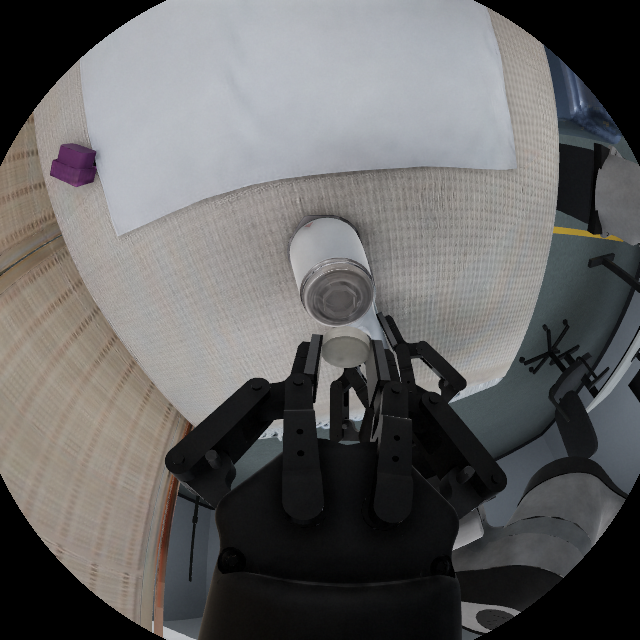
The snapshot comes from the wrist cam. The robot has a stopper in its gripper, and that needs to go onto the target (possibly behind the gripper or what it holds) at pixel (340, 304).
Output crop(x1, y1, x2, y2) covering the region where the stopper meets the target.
crop(290, 270, 400, 380)
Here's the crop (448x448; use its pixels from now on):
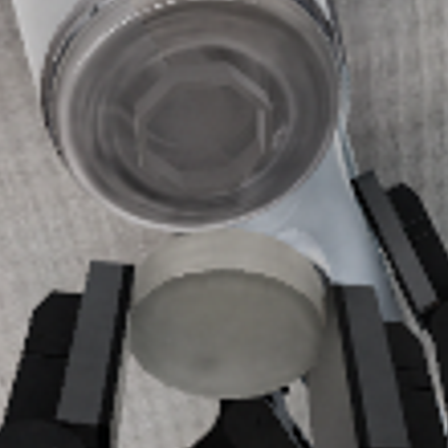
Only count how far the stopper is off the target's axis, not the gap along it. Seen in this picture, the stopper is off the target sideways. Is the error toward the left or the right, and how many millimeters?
Toward the left, 3.0 mm
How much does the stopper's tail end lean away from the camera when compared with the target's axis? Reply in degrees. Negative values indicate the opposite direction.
+3
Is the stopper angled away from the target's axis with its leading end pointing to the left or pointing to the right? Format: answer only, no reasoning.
Right
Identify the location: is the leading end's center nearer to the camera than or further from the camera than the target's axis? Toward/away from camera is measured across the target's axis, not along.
Further
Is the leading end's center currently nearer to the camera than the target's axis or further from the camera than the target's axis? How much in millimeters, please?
11.0 mm further
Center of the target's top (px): x=206, y=139
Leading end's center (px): x=226, y=299
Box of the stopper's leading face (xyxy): [130, 228, 323, 361]
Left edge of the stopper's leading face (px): x=132, y=309
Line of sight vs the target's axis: 34°
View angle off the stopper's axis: 47°
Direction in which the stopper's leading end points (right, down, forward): [0.09, -0.66, 0.75]
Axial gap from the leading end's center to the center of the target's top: 28.5 mm
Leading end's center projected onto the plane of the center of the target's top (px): x=201, y=193
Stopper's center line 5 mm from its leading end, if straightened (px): x=231, y=321
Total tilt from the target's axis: 11°
